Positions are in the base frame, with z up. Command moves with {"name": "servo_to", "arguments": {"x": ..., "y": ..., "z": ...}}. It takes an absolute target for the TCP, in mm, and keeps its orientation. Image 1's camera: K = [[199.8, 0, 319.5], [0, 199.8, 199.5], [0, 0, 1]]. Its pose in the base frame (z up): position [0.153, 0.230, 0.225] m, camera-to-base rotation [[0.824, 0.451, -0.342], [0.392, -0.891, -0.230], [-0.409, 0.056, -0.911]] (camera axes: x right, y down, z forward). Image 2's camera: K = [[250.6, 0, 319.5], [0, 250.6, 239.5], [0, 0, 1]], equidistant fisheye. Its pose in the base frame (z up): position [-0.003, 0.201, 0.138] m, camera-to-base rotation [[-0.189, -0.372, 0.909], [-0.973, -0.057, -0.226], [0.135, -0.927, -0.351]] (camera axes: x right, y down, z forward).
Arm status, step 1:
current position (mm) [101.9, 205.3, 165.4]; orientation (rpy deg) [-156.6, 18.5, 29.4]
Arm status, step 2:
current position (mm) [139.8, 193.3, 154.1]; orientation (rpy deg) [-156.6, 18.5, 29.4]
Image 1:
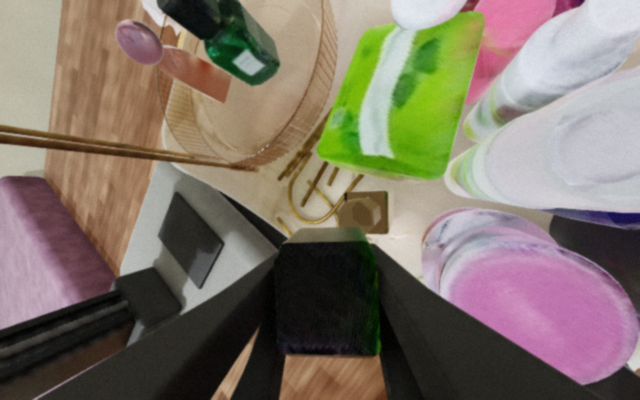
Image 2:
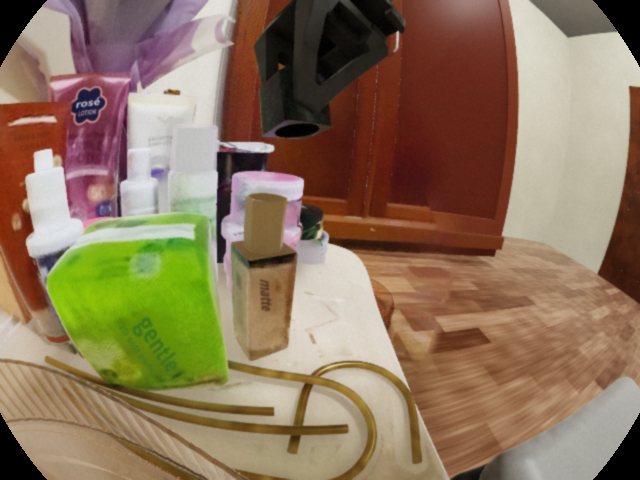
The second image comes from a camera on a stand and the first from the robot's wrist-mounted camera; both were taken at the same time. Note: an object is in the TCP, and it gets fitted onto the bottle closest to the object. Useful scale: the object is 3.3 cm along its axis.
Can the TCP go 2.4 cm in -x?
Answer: {"name": "servo_to", "arguments": {"x": 115.8, "y": 193.3, "z": 154.1}}

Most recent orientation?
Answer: [-156.6, 18.5, 29.4]

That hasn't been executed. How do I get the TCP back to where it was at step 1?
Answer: {"name": "servo_to", "arguments": {"x": 101.9, "y": 205.3, "z": 165.4}}
